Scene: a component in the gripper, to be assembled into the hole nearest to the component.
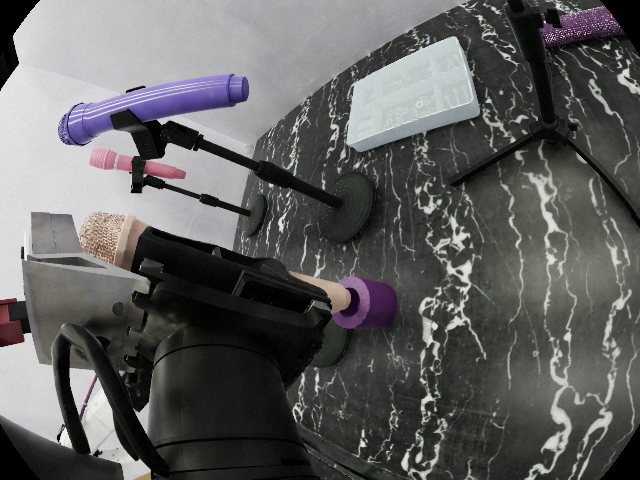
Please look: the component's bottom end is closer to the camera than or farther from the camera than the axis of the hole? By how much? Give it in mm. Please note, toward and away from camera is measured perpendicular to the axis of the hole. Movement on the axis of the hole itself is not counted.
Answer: 0 mm

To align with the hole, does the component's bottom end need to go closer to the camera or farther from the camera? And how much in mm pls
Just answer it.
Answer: 0 mm

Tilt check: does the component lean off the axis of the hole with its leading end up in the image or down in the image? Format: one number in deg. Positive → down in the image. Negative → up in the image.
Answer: 1

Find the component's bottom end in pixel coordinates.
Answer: [343, 299]

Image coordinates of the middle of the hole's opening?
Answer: [348, 302]

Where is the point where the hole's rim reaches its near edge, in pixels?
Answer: [359, 303]

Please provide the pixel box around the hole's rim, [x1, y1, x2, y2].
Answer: [337, 287, 360, 317]

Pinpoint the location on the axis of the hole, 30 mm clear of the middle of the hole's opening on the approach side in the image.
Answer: [327, 299]

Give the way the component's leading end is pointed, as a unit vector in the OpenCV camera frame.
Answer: [0.74, 0.26, 0.61]

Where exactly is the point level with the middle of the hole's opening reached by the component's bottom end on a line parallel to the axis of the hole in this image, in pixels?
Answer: [348, 299]

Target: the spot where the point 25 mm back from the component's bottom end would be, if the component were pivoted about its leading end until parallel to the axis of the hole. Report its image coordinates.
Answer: [325, 296]
